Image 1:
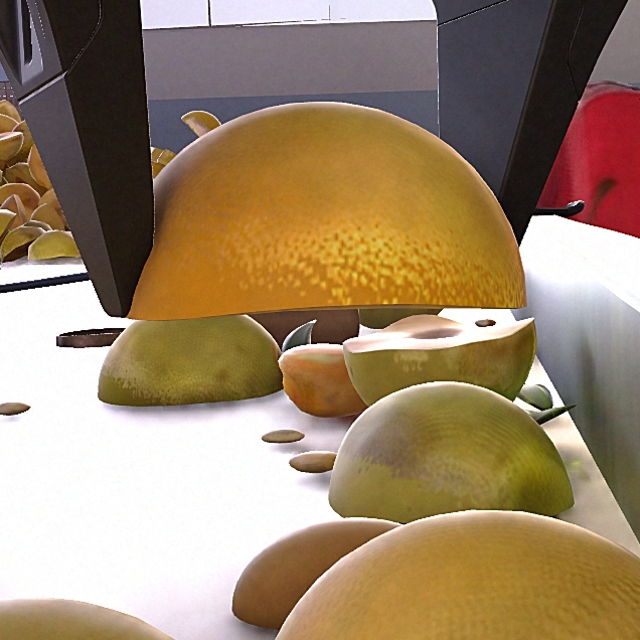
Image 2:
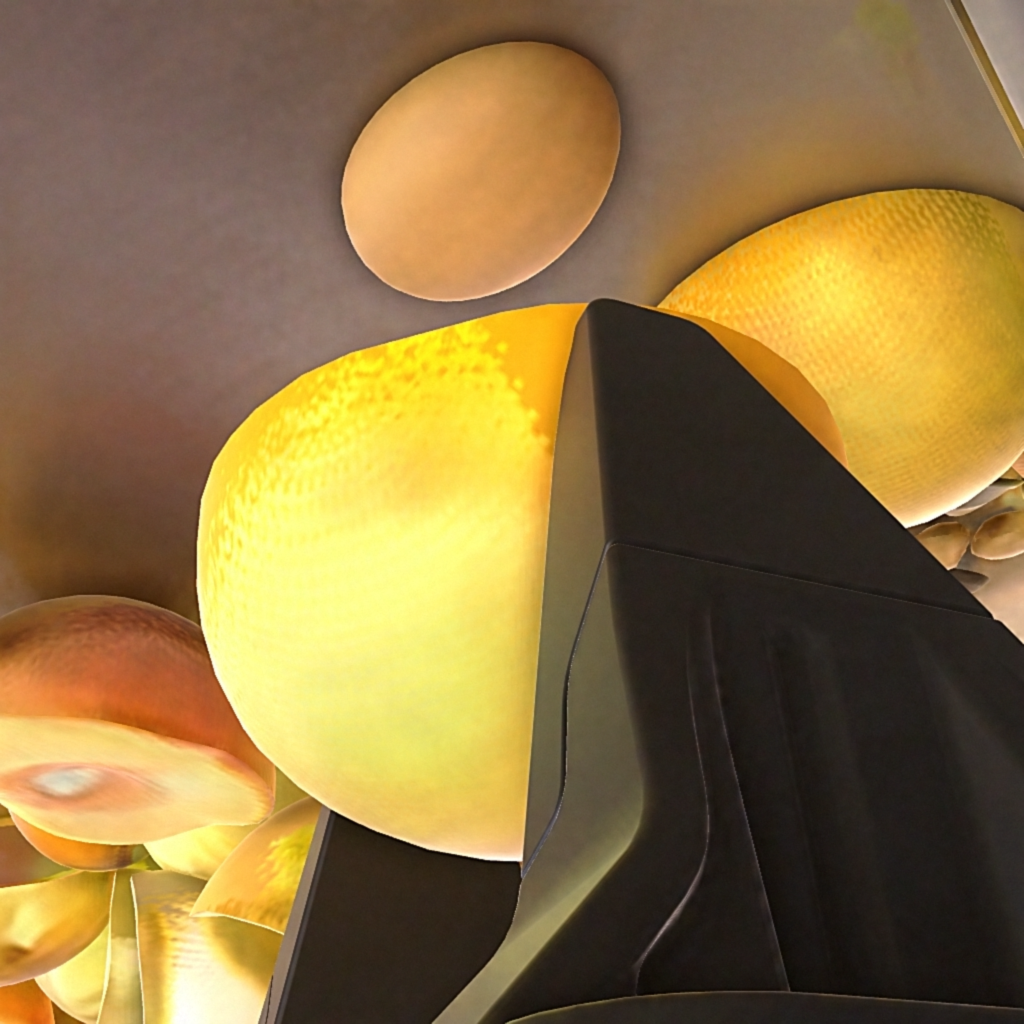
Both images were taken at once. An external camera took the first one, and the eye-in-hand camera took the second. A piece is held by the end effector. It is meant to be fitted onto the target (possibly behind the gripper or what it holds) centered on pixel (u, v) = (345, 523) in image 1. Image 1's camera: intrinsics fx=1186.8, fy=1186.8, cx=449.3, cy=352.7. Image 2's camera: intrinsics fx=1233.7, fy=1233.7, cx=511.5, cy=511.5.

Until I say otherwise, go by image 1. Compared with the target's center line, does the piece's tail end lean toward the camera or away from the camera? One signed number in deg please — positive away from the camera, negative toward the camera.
4
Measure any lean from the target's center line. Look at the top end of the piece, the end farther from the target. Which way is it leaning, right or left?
Right
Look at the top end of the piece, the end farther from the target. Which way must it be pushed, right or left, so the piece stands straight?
Left
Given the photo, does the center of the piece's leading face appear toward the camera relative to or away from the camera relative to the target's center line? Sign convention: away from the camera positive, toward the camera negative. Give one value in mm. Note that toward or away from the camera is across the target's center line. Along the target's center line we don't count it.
-4
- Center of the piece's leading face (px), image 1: (322, 312)
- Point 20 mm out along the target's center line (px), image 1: (339, 406)
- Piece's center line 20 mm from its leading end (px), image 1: (320, 187)
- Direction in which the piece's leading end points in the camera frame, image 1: [0.01, 1.00, 0.08]
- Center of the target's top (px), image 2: (487, 246)
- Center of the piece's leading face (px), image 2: (526, 527)
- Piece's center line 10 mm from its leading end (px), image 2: (534, 609)
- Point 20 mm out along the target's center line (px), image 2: (502, 380)
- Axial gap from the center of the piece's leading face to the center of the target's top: 36 mm
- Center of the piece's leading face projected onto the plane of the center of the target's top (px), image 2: (496, 271)
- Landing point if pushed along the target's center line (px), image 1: (333, 531)
